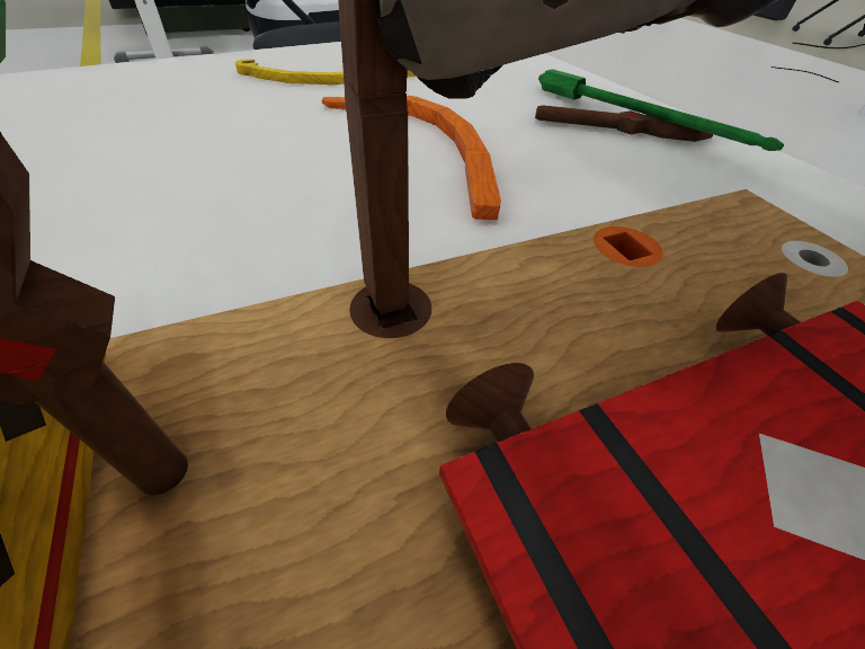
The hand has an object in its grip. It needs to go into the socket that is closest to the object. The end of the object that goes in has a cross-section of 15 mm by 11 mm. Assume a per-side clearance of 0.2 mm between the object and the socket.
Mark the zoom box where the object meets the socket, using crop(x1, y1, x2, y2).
crop(240, 180, 480, 420)
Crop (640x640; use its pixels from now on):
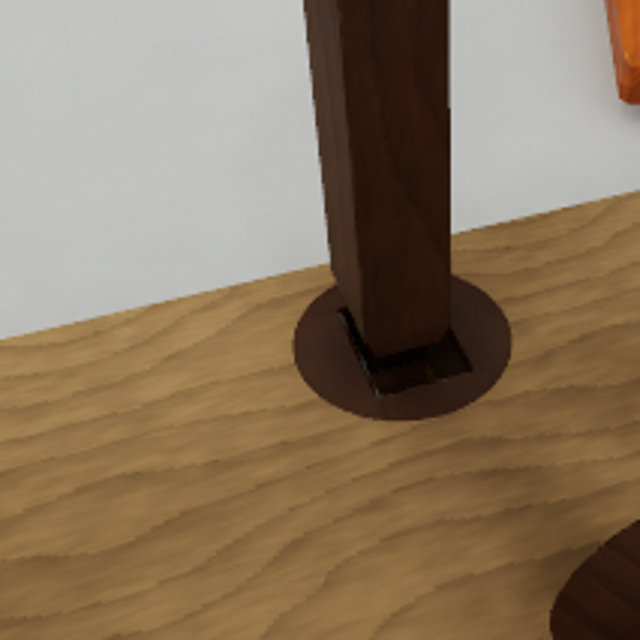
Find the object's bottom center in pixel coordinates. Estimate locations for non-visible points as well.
(391,319)
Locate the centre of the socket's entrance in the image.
(403,339)
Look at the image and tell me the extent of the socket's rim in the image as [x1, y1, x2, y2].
[340, 289, 468, 394]
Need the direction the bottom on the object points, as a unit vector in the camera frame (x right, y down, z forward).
[-0.04, 0.70, 0.71]
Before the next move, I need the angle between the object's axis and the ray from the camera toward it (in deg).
48.1
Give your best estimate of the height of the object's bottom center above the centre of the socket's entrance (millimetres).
2.3
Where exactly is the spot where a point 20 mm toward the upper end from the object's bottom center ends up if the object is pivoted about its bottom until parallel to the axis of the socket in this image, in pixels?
(384,192)
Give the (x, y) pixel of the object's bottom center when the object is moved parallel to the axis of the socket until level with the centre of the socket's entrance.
(391,332)
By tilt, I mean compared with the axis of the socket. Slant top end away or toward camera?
toward
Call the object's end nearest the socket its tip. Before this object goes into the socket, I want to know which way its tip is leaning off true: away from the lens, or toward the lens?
Toward the lens
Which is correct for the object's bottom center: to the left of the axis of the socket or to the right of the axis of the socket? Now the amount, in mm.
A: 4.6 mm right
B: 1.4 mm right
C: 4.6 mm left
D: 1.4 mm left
D
